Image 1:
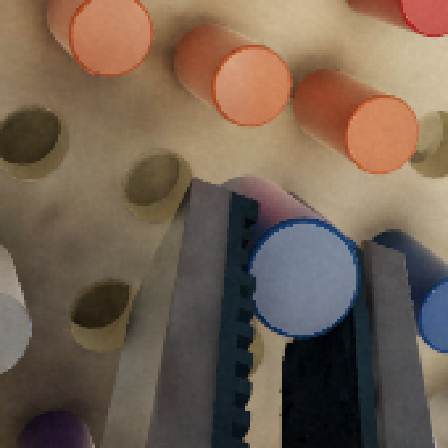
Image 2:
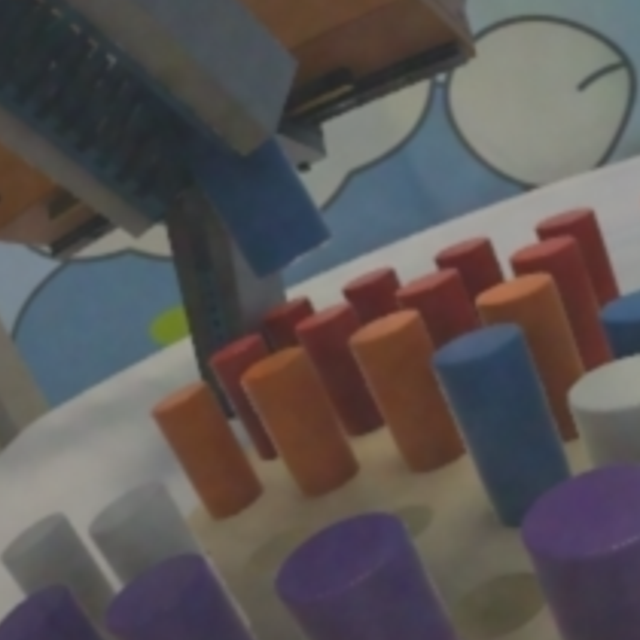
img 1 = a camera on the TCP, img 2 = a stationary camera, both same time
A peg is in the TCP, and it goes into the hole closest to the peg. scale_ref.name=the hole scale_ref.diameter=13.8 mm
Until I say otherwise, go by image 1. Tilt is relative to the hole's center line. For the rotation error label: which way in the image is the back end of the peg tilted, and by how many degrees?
Left, 7°

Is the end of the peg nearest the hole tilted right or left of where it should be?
right

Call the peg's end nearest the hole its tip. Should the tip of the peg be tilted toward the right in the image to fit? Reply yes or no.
no

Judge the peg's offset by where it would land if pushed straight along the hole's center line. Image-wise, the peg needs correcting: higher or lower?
Lower

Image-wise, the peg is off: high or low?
High

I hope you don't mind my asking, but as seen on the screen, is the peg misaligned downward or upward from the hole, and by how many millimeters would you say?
Upward, 7.2 mm

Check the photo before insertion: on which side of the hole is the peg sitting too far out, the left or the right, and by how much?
The right, 3.2 mm

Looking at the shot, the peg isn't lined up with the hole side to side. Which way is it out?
Right

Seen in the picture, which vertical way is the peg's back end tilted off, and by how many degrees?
Up, 7°

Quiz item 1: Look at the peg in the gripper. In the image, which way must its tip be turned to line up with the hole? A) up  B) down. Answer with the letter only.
A

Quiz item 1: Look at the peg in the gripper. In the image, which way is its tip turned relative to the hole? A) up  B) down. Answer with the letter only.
B
